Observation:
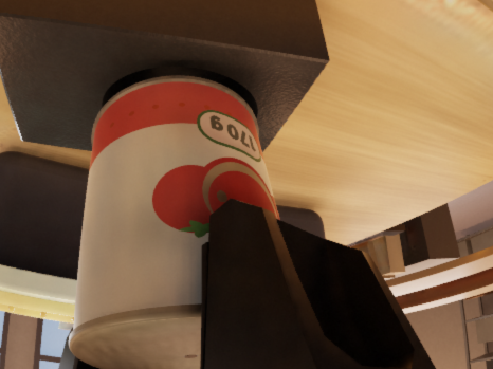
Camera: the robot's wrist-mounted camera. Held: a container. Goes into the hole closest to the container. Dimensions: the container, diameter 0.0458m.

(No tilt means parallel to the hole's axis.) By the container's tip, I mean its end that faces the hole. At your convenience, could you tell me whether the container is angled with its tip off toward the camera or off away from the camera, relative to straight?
Away
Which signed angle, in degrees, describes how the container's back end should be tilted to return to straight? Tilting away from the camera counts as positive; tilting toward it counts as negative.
+17°
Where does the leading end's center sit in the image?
(175, 141)
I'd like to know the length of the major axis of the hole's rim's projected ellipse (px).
156 px
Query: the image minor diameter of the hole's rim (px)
83 px
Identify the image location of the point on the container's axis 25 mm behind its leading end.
(180, 216)
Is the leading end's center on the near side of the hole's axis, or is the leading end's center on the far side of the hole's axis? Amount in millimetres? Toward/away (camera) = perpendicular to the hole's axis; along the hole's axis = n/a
Near side, 7.2 mm
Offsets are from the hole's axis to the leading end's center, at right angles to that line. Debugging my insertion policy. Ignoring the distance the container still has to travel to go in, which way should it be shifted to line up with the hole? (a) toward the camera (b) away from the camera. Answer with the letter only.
b
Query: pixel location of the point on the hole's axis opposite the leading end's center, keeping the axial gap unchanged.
(177, 152)
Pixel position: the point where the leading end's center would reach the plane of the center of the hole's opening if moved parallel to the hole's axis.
(177, 101)
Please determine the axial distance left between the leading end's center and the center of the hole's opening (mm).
13.0 mm
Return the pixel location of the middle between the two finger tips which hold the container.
(186, 292)
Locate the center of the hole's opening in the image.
(179, 114)
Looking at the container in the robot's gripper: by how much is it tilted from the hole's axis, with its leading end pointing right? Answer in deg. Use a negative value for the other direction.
-4
